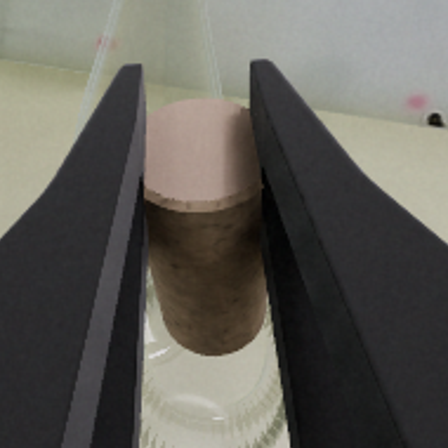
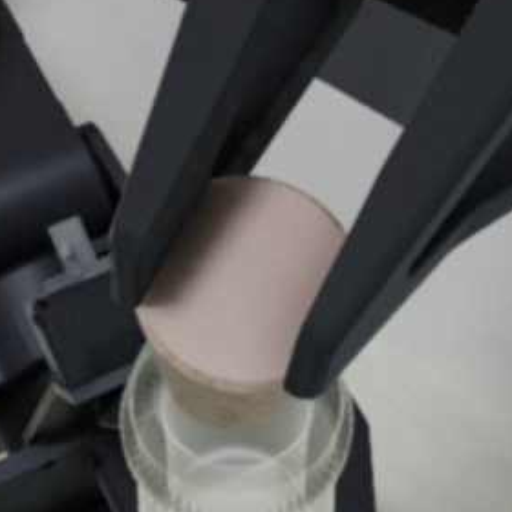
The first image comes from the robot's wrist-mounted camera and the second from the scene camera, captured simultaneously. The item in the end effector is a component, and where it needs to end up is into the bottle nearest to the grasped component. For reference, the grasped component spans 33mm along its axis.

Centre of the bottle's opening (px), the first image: [207, 330]
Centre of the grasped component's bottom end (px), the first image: [214, 309]
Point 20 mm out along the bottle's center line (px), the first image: [219, 258]
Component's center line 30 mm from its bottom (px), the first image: [201, 163]
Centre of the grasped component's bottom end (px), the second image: [231, 366]
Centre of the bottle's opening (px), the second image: [237, 385]
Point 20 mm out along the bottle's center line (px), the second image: [237, 308]
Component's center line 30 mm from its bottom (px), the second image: [246, 289]
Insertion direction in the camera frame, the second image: [-0.05, 0.49, 0.87]
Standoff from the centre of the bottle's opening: 6 mm
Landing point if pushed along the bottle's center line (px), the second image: [231, 386]
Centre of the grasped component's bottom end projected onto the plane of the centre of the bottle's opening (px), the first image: [211, 328]
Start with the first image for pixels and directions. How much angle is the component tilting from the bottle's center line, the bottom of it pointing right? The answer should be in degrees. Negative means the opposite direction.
10
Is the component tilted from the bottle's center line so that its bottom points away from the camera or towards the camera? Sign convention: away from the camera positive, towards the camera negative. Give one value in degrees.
-7
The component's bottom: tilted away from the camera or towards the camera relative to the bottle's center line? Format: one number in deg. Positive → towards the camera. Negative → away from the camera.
7
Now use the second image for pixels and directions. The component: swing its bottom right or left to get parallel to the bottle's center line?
Right
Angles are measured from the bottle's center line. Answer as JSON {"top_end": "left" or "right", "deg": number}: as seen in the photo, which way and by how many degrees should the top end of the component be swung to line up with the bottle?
{"top_end": "left", "deg": 3}
